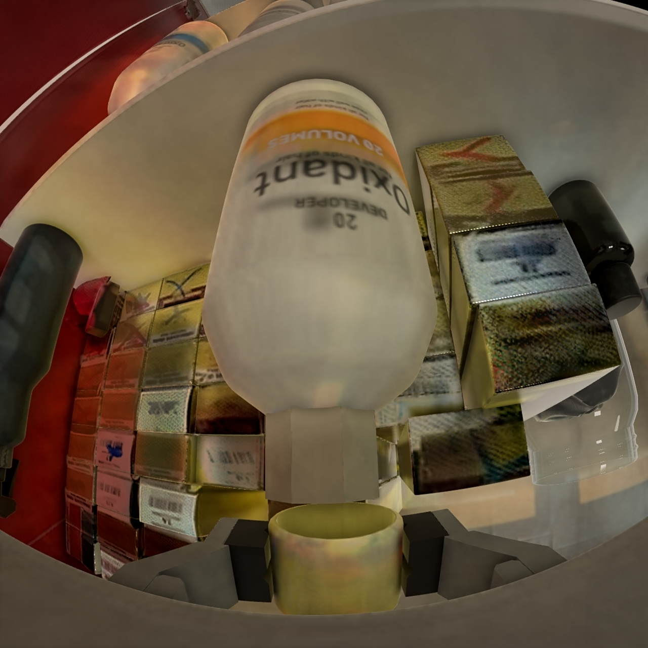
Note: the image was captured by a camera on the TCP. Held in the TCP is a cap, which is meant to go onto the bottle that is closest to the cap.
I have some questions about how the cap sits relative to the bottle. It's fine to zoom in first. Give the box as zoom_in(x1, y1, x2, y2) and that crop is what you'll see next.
zoom_in(230, 398, 480, 648)
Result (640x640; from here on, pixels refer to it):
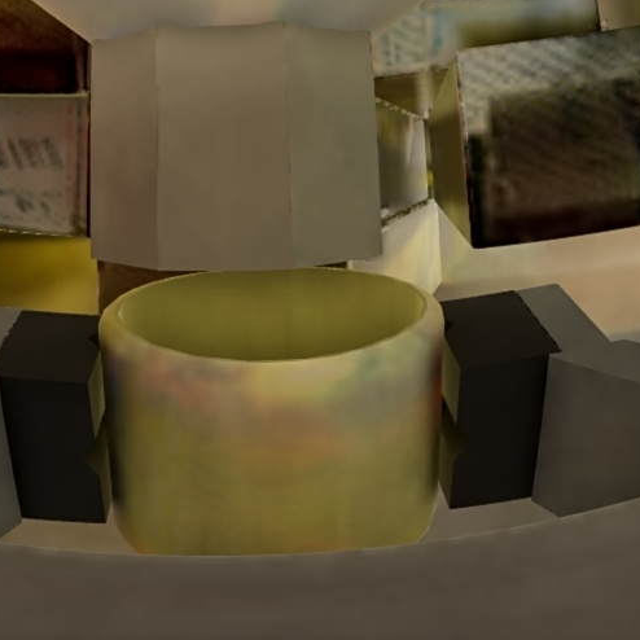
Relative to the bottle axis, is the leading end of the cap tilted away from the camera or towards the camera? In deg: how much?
9° towards
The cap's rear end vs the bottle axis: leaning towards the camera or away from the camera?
Away
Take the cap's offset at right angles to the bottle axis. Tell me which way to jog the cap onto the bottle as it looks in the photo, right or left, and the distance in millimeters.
Left, 2.9 millimeters
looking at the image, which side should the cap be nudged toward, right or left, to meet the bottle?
left
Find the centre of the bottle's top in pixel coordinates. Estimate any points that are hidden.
(239, 255)
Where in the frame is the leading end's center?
(270, 306)
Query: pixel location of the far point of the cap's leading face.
(267, 263)
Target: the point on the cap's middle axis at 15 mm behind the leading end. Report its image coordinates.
(273, 434)
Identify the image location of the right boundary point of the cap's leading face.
(440, 294)
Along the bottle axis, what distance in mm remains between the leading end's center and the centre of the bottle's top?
5.7 mm
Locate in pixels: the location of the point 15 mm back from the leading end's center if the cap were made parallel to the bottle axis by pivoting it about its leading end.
(274, 443)
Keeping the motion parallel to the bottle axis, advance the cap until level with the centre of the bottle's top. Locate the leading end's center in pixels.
(269, 252)
